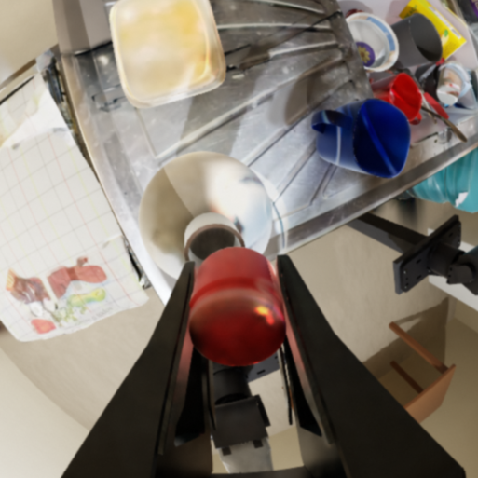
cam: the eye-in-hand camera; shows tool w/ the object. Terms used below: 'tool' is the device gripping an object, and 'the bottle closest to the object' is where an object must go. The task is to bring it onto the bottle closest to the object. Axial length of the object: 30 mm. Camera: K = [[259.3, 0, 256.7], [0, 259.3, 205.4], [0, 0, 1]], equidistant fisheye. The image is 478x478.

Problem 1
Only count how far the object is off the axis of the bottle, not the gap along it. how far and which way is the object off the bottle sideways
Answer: 3.8 mm right
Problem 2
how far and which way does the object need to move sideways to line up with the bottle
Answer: 3.8 mm left
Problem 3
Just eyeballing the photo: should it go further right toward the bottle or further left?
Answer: It should go further left.
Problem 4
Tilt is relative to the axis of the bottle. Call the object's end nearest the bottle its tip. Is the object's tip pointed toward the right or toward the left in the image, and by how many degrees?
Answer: Toward the right, 10°
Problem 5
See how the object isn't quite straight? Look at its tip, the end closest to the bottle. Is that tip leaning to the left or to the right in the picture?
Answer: Right
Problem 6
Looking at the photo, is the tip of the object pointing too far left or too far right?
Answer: It's pointing too far right.
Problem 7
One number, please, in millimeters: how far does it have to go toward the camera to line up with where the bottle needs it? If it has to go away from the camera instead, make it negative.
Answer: +9.8 mm
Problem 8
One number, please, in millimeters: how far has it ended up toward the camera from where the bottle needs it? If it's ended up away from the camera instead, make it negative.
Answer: -9.8 mm
